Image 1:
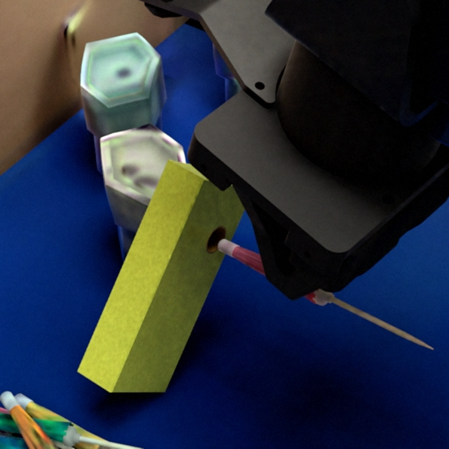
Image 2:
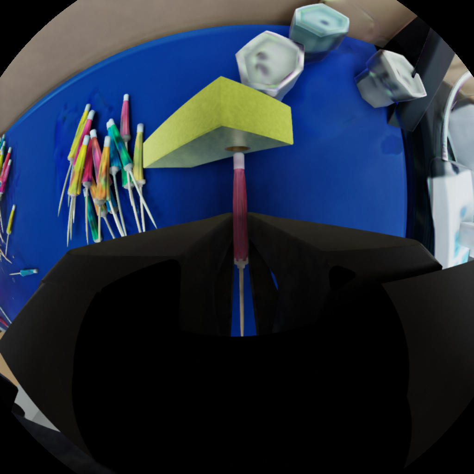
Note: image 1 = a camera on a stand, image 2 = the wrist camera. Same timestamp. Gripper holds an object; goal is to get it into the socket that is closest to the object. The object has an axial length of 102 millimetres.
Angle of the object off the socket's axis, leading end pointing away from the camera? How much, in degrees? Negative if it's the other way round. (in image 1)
3.6
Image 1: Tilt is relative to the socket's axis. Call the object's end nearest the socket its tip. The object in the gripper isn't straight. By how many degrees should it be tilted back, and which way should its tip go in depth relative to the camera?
3.6°, tip toward the camera
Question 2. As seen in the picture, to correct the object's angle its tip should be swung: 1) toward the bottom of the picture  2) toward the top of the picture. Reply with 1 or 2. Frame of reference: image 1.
2
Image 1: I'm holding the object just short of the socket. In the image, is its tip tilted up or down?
Down
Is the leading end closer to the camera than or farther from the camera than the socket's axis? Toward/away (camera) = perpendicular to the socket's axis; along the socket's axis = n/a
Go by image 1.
Farther
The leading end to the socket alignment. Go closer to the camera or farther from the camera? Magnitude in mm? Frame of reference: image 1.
Closer, 2 mm
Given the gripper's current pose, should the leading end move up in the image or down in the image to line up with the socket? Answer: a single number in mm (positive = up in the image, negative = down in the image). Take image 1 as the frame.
1
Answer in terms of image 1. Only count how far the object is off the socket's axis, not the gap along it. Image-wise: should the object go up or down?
Up
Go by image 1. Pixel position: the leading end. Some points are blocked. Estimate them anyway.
(220, 243)
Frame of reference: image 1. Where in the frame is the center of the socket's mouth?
(216, 239)
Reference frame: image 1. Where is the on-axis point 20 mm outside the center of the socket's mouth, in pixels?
(255, 261)
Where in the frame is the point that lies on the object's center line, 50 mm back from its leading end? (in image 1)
(320, 293)
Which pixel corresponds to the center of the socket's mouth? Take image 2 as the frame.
(237, 148)
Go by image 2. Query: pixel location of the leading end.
(238, 152)
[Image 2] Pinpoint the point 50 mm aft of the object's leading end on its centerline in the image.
(240, 257)
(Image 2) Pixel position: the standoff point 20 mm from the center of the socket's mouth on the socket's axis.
(238, 190)
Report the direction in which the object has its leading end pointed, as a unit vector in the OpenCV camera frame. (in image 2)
[-0.02, -0.99, -0.16]
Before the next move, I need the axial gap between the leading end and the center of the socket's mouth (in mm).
2 mm
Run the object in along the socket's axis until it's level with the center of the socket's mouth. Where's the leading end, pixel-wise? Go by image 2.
(238, 149)
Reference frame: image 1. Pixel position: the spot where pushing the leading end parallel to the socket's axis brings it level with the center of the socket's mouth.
(217, 242)
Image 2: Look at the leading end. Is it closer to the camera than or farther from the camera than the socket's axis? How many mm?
Farther, 2 mm
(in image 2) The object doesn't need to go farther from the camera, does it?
No, it doesn't.
